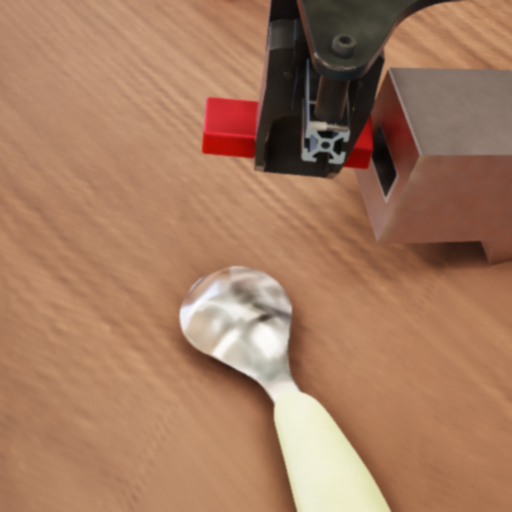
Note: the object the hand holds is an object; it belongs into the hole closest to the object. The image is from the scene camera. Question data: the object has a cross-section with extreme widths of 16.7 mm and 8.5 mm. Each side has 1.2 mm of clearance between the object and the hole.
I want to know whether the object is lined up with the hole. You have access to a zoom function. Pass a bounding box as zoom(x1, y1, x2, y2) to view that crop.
zoom(130, 30, 400, 300)
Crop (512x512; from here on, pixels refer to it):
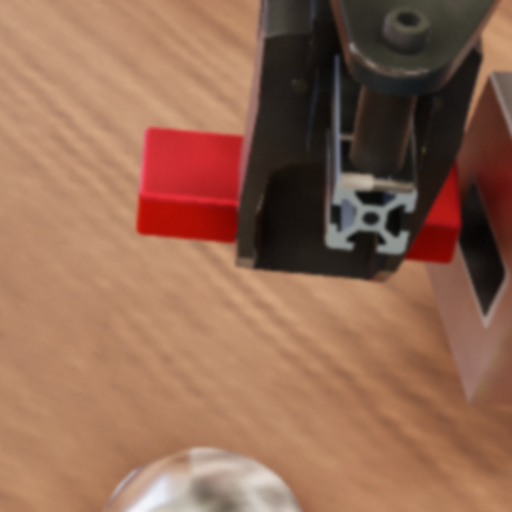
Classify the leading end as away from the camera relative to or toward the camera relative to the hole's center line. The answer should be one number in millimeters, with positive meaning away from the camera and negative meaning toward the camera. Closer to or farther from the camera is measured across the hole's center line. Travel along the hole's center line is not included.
+3.3
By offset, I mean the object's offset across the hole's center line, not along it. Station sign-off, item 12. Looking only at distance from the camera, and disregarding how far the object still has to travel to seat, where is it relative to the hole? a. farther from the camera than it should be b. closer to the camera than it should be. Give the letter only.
a
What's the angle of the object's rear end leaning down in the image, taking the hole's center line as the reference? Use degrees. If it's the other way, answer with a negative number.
-6
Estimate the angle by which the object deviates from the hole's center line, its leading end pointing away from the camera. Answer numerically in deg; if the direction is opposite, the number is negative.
-13
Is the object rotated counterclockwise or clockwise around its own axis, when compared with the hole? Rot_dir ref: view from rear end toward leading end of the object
counterclockwise
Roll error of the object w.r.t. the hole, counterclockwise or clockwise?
counterclockwise
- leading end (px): [455, 209]
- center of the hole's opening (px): [479, 249]
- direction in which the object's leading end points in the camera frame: [0.99, 0.09, 0.05]
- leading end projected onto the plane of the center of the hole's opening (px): [471, 209]
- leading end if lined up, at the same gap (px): [463, 249]
